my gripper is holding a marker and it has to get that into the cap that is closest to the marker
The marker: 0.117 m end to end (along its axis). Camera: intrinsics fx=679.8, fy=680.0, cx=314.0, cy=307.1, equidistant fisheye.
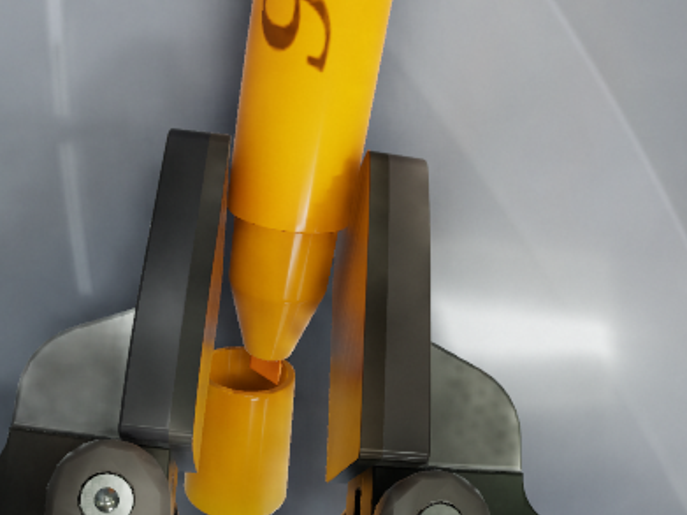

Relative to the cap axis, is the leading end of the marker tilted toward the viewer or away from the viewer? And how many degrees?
0°
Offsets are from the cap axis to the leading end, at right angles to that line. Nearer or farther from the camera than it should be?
nearer
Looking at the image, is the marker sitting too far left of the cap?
No
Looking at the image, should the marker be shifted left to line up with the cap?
Yes
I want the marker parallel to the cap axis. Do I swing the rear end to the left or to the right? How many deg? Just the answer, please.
2° left
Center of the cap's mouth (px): [245, 369]
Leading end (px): [267, 379]
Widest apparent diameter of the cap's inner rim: 85 px
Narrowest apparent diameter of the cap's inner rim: 42 px
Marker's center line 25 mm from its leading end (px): [291, 221]
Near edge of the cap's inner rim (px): [243, 391]
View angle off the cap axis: 60°
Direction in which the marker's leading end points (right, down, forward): [-0.16, 0.90, 0.40]
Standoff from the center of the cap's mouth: 2 mm
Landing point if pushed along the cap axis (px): [265, 392]
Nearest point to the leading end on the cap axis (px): [247, 357]
